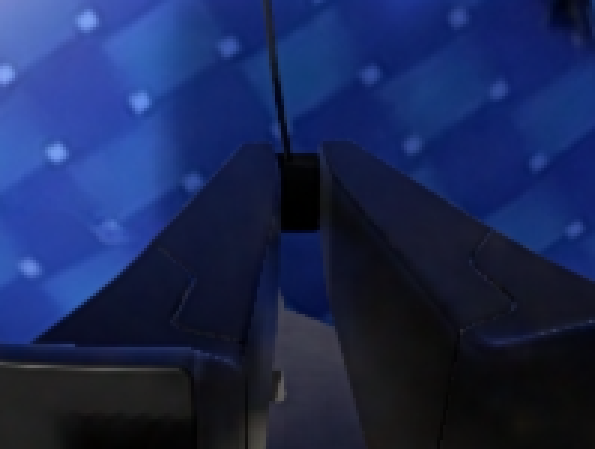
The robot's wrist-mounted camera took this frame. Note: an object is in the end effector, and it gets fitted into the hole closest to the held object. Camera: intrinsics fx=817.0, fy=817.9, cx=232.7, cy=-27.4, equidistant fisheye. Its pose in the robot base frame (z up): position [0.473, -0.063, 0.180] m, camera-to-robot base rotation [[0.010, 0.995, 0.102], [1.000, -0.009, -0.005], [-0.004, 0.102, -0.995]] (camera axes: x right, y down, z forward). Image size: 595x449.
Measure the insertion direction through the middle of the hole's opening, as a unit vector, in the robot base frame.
[0.99, -0.16, 0.00]
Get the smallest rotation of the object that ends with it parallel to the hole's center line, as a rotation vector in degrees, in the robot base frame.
[-2, -12, -10]
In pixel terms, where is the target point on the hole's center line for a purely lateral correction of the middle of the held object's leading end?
[271, 224]
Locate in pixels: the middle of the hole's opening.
[240, 381]
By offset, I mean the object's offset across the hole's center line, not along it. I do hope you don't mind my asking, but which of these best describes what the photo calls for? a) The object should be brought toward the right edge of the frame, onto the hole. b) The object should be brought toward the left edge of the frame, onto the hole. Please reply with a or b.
b
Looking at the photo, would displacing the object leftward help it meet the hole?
Yes
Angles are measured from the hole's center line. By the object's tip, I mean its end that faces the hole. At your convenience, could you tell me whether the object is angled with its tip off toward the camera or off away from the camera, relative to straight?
Away
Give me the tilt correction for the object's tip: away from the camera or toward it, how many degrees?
Toward the camera, 14°
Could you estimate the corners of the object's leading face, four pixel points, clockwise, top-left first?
[269, 220], [320, 220], [321, 234], [268, 233]
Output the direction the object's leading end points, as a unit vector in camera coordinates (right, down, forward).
[0.02, 0.95, 0.32]
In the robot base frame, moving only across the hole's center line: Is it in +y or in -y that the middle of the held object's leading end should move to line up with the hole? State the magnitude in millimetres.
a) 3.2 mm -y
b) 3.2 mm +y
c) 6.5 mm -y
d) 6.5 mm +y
a
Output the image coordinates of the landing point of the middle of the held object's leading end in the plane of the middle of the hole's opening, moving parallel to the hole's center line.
[262, 384]
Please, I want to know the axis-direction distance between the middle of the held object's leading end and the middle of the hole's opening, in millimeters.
26.2 mm
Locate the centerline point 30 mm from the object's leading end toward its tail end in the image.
[298, 21]
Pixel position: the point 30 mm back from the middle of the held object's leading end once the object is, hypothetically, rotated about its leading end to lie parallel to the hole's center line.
[334, 10]
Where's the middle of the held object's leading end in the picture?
[295, 227]
